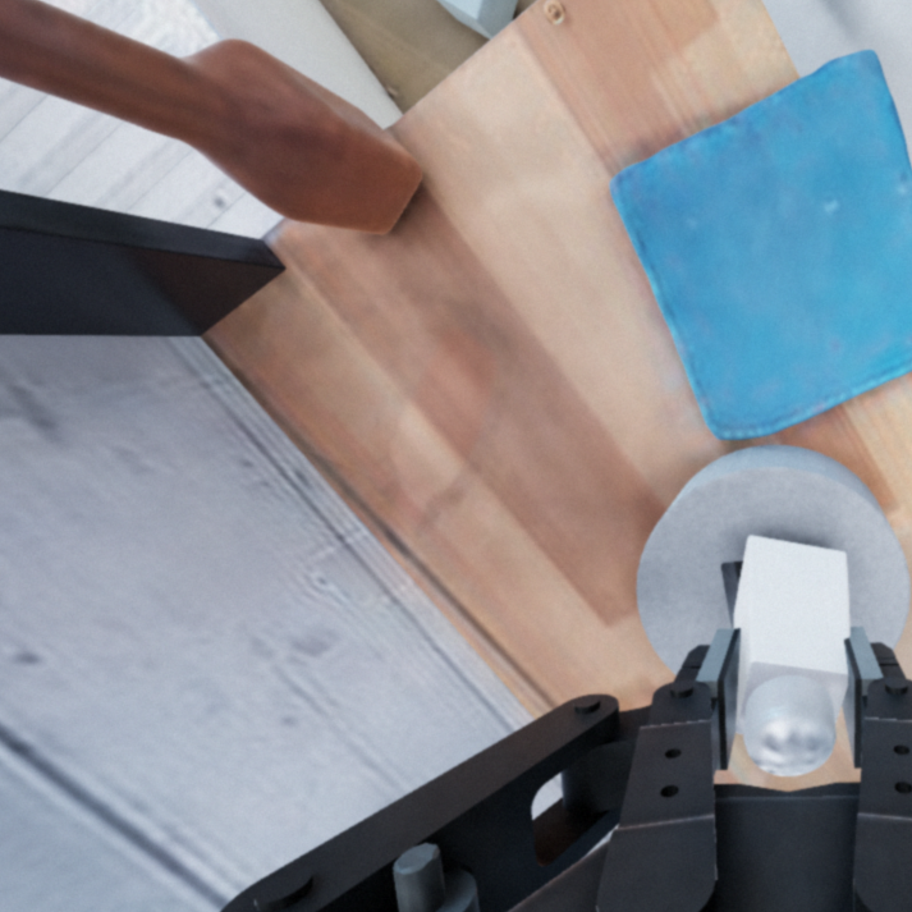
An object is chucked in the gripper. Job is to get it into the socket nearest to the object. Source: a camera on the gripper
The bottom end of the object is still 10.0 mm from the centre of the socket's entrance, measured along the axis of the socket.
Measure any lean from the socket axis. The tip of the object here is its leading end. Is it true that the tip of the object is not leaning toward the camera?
No

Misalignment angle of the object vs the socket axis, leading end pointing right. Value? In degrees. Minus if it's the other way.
-0.6

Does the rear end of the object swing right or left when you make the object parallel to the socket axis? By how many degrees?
left, 0.6°

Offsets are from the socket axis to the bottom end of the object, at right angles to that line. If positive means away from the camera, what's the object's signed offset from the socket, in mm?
-12 mm

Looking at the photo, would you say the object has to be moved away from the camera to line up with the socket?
Yes

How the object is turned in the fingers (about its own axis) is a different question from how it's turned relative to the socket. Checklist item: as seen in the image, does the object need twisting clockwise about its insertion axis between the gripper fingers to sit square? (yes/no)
No

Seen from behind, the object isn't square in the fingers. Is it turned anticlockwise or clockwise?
clockwise

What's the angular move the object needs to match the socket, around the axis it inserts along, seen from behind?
17.8 degrees counterclockwise

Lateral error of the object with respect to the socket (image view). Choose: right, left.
Right

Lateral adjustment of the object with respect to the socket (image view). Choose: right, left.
Left

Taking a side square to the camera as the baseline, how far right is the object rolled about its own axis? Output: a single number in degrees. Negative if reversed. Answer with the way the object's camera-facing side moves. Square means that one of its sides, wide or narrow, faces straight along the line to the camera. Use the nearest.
10.9
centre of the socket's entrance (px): [773, 601]
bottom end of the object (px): [788, 584]
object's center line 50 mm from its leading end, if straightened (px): [787, 667]
